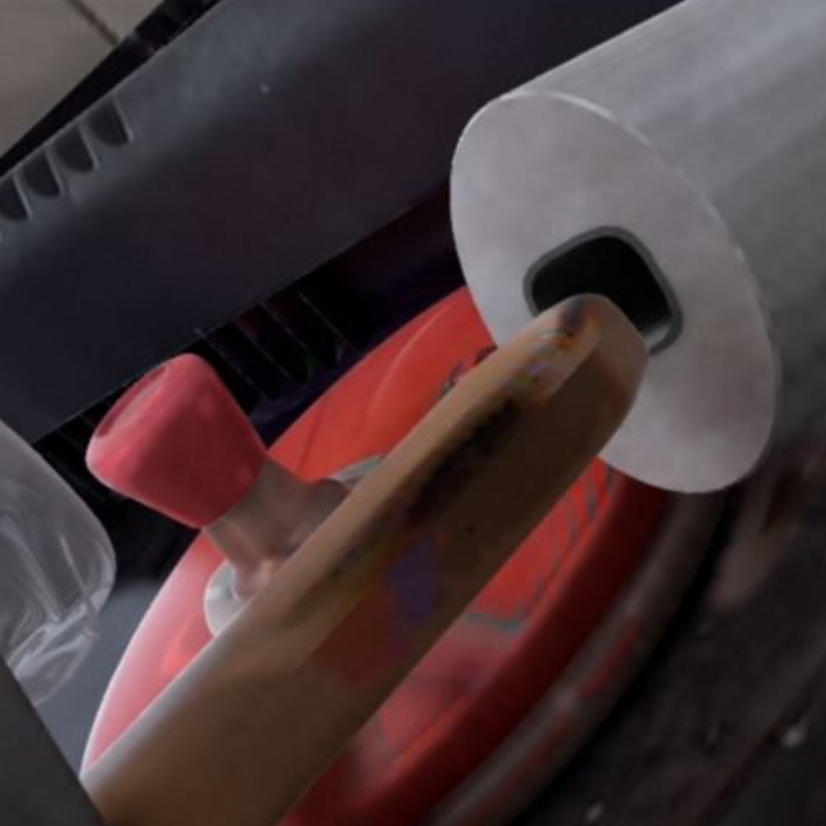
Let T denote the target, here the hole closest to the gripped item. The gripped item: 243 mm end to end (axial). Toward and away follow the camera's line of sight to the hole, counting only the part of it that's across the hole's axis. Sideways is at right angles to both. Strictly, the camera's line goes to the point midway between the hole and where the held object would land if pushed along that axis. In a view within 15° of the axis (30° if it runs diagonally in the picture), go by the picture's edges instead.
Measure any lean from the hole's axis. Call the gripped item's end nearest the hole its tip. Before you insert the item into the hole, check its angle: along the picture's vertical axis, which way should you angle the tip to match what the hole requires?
Down
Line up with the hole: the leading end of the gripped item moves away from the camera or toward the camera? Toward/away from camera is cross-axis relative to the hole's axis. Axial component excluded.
away
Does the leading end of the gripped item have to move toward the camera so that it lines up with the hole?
no
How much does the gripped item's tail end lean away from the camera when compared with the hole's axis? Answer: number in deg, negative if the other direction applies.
-6
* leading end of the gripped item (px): (596, 337)
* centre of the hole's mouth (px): (597, 303)
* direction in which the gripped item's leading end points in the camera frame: [0.54, -0.58, 0.61]
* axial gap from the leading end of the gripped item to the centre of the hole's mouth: 9.1 mm
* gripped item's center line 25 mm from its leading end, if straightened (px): (447, 441)
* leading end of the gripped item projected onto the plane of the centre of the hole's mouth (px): (644, 303)
